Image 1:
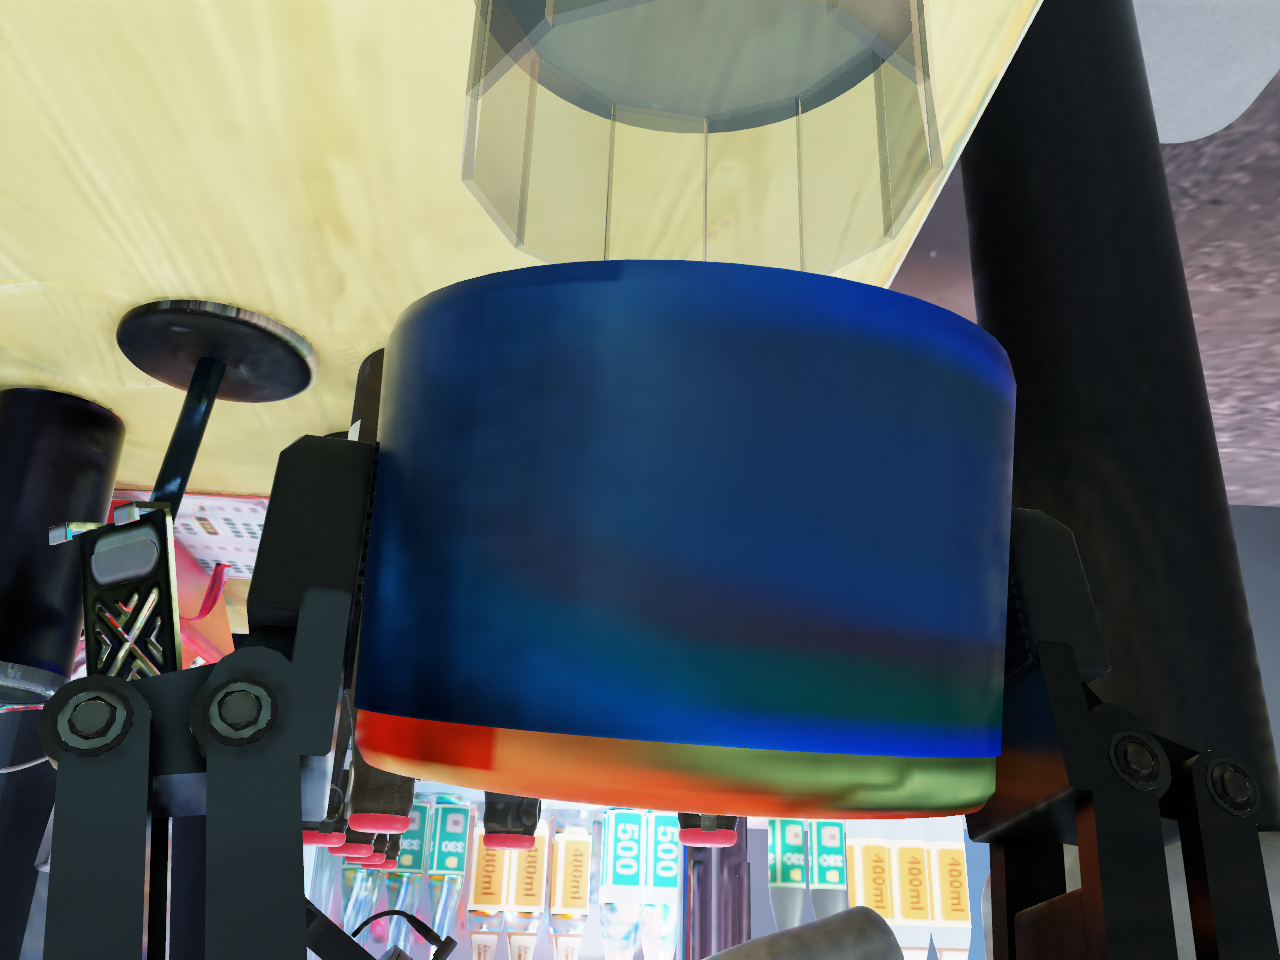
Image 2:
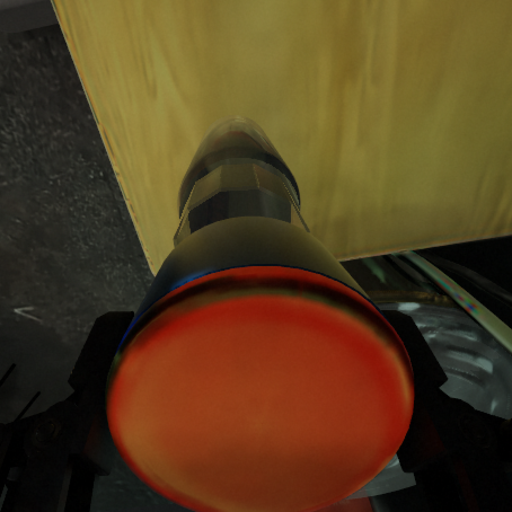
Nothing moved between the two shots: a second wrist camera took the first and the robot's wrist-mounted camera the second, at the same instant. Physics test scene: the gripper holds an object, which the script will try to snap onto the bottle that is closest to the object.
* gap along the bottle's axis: 29.1 mm
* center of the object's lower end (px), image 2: [249, 308]
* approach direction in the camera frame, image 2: [-0.03, -0.50, 0.87]

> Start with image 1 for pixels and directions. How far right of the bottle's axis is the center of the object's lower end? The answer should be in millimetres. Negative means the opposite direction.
0.0
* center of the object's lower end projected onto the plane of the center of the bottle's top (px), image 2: [244, 259]
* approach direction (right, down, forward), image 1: [0.03, -0.92, 0.38]
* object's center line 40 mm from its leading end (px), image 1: [670, 769]

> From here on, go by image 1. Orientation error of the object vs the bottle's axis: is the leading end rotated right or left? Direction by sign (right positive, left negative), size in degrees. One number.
+3
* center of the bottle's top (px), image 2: [242, 250]
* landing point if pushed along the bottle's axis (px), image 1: [698, 148]
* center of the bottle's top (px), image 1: [698, 174]
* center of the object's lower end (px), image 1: [695, 374]
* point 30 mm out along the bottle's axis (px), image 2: [245, 300]

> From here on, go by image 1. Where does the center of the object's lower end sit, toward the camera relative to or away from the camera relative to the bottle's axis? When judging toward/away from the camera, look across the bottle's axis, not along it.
toward
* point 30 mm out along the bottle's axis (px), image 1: [695, 402]
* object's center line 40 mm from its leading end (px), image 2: [261, 418]

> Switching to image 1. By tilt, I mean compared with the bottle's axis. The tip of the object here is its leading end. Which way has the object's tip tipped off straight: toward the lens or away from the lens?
Toward the lens, by 12°.

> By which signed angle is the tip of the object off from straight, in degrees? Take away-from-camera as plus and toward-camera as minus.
-12°
